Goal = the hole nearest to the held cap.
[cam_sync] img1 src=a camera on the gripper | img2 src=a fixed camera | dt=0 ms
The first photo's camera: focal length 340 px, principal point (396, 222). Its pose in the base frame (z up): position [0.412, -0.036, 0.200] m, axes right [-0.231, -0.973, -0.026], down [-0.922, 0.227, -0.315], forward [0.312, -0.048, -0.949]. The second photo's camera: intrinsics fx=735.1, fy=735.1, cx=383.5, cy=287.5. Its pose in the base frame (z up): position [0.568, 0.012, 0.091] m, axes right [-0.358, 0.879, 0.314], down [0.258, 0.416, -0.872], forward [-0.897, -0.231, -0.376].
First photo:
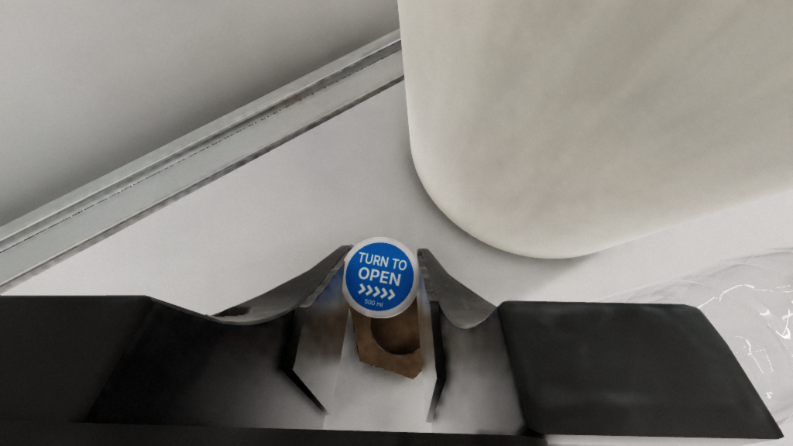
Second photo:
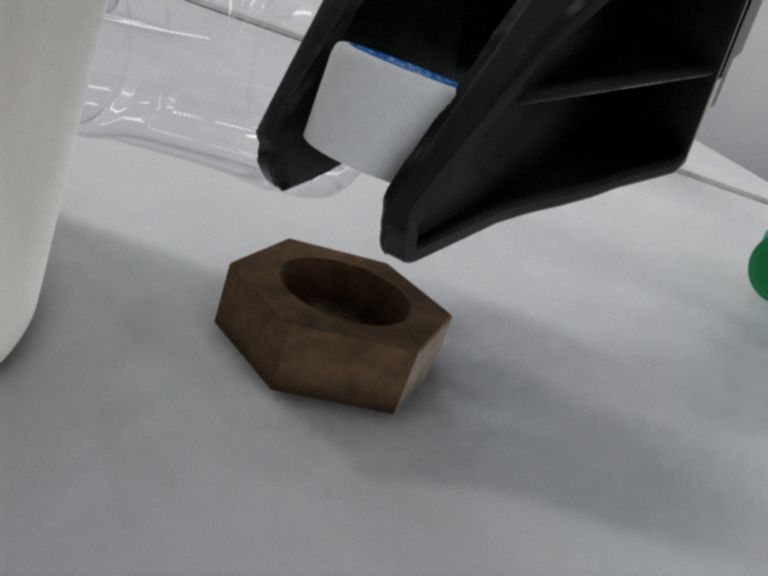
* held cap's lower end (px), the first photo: (382, 280)
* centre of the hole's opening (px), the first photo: (400, 321)
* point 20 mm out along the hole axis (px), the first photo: (399, 320)
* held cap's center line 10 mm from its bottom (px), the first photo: (381, 278)
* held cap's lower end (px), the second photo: (377, 161)
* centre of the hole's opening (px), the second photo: (346, 289)
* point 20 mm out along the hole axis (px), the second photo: (373, 209)
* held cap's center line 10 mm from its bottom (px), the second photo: (396, 111)
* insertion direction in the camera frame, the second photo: [-0.31, 0.87, 0.38]
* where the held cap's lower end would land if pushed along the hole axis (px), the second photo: (326, 315)
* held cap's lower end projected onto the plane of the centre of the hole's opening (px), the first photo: (387, 290)

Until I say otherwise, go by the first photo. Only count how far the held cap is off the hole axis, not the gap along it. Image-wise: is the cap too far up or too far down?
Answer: Too far up

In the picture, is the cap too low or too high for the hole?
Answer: It's too high in the picture.

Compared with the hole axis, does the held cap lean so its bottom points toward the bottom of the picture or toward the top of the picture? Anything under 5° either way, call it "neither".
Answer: neither

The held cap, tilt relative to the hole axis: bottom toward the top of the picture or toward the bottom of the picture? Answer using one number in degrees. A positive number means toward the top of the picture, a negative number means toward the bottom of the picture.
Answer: 3
